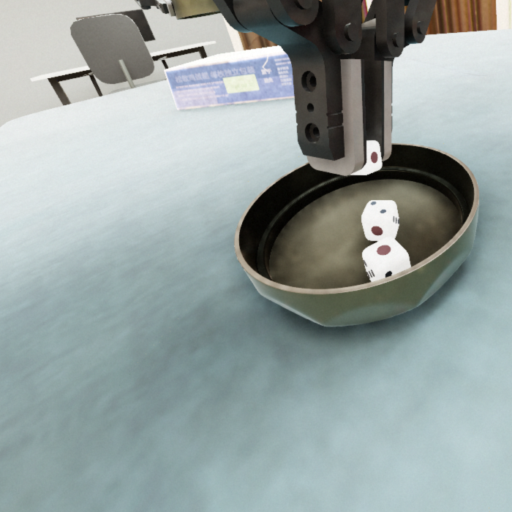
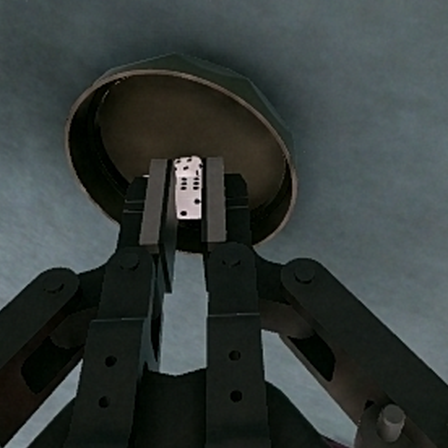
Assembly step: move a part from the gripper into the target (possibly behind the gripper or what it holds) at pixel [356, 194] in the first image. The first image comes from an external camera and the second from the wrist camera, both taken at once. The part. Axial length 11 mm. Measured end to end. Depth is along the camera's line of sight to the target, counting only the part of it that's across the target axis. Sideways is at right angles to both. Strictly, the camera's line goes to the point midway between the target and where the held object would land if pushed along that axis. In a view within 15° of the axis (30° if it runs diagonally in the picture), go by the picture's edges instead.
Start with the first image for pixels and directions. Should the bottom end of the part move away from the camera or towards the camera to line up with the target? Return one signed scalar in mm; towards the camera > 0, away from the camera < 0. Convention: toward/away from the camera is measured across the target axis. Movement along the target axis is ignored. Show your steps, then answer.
The first image: leading end at (364, 172), target at (356, 194)
The second image: leading end at (191, 187), target at (177, 175)
Let g be the gap along the axis, d the offset away from the first image's camera, and s the offset to the right in the first image
s ≈ 4.4 mm
In the first image it looks 6.8 mm out along the axis: 0.85 g + 0.52 d - 0.01 s = 6.8
In the second image it looks 1.7 mm out along the axis: 0.71 g - 0.65 d + 0.28 s = 1.7
Solving: g = 5.1 mm, d = 4.8 mm
=> 4.8
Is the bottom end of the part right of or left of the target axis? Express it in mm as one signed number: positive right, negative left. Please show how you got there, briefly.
Leading end at (364, 172), target at (356, 194)
Gap along the axis ≈ 5.1 mm
Pushed straight in, it lands at (366, 184)
Its miss has a component of 12.3 px right
Scale that way ≈ 2.8 px/mm
Offset = 12.3 / 2.8 = 4.4 mm
=> 4.4
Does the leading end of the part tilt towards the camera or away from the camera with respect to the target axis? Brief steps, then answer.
Leading end at (364, 172)
10 mm back along its center line: (360, 145)
If it were straight, that would be at (358, 147)
The difference has a component of 3.1 px away from the camera
At about 1.12 px/mm, that's 3.1 / 1.12 = 2.8 mm
Its rear end leans asin(2.8 / 10) = 16° that way, so its leading end points towards the camera
=> towards
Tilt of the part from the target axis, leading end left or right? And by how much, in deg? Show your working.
Leading end at (364, 172)
10 mm back along its center line: (360, 145)
If it were straight, that would be at (358, 147)
The difference has a component of 2.5 px right
At about 2.84 px/mm, that's 2.5 / 2.84 = 0.9 mm
Its rear end leans asin(0.9 / 10) = 5° that way, so its leading end points left
=> left, 5°
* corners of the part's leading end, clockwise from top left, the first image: (343, 176), (361, 168), (384, 169), (366, 176)
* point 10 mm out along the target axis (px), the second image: (168, 194)
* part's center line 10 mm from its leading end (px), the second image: (190, 205)
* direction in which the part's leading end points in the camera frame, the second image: [-0.04, -0.57, 0.82]
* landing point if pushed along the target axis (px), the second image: (195, 178)
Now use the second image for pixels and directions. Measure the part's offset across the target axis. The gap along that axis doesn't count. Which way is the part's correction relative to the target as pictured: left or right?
Left
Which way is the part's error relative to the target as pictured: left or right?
Right
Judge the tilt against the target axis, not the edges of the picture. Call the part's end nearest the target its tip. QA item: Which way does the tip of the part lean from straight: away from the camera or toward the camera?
The tip leans 13° away from the camera.
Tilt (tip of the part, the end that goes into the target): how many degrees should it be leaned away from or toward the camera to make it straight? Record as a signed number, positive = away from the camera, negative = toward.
-13°
